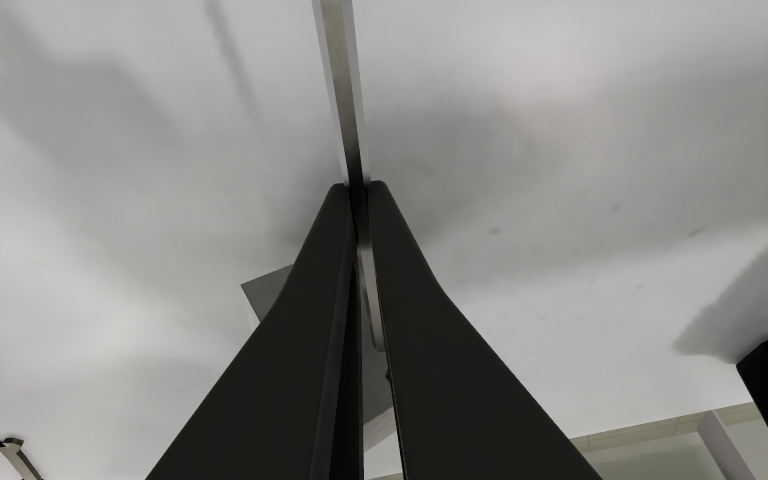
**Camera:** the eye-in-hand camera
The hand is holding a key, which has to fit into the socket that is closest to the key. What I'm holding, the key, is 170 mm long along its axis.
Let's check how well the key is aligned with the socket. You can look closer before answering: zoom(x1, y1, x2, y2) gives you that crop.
zoom(290, 270, 440, 420)
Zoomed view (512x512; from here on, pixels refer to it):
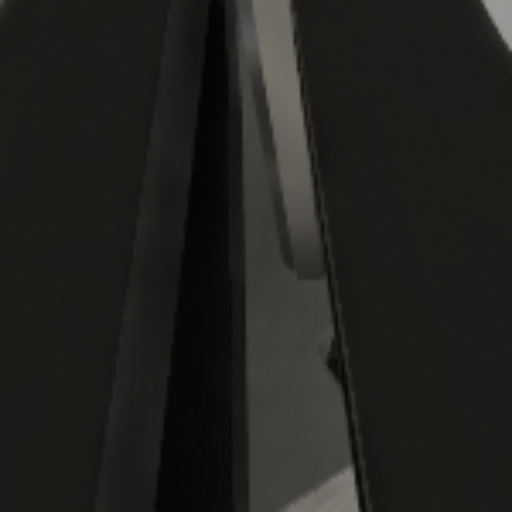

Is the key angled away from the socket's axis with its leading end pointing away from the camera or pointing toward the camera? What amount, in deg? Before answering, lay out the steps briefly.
Leading end at (308, 258)
30 mm back along its center line: (287, 106)
If it were straight, that would be at (344, 70)
The difference has a component of 44.0 px toward the camera
At about 9.88 px/mm, that's 44.0 / 9.88 = 4.5 mm
Its rear end leans asin(4.5 / 30) = 9° that way, so its leading end points away from the camera
Answer: Away, 9°

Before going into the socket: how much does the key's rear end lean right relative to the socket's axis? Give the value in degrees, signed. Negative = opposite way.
-7
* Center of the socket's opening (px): (368, 347)
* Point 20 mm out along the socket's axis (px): (396, 246)
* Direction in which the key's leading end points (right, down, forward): [0.05, 0.61, 0.79]
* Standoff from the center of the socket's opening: 13.2 mm
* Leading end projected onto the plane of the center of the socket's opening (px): (295, 323)
